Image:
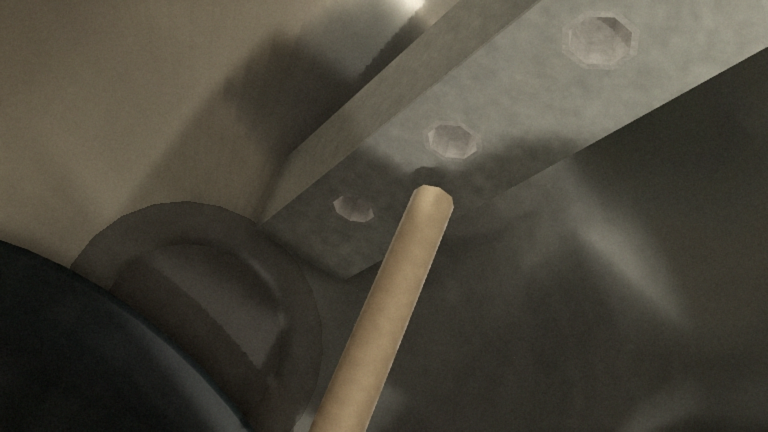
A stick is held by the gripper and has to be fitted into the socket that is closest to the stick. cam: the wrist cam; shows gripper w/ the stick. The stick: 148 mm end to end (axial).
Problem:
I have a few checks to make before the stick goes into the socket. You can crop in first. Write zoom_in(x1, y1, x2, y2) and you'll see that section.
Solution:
zoom_in(320, 90, 600, 370)
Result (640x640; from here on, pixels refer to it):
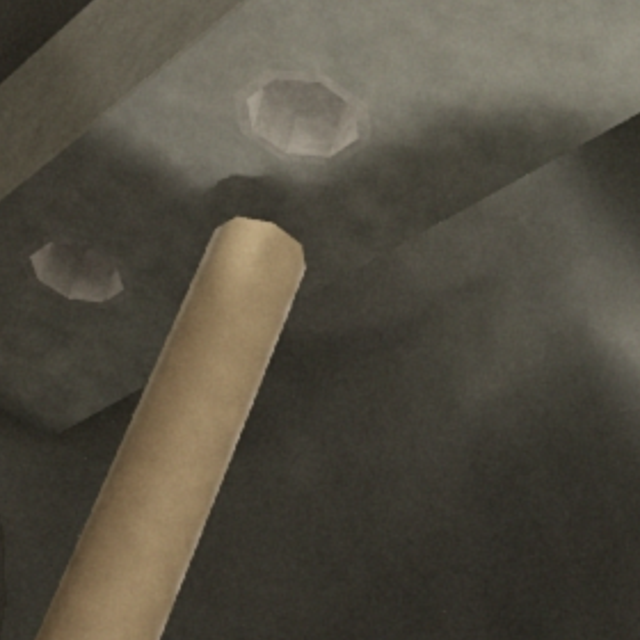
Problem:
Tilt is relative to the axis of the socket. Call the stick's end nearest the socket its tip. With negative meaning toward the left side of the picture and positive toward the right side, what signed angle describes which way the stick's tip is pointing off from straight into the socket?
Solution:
+5°
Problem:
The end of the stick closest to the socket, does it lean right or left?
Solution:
It leans right.
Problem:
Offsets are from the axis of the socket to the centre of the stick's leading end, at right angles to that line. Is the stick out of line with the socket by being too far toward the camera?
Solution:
No
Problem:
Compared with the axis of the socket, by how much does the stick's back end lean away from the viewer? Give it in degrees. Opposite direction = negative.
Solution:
1
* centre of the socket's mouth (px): (302, 118)
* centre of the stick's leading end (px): (260, 248)
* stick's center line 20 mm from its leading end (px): (200, 393)
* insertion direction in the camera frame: [0.26, -0.79, 0.55]
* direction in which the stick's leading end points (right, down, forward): [0.35, -0.77, 0.53]
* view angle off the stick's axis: 55°
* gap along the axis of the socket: 15.9 mm
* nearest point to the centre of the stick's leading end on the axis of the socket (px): (271, 226)
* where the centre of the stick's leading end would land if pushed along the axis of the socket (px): (290, 142)
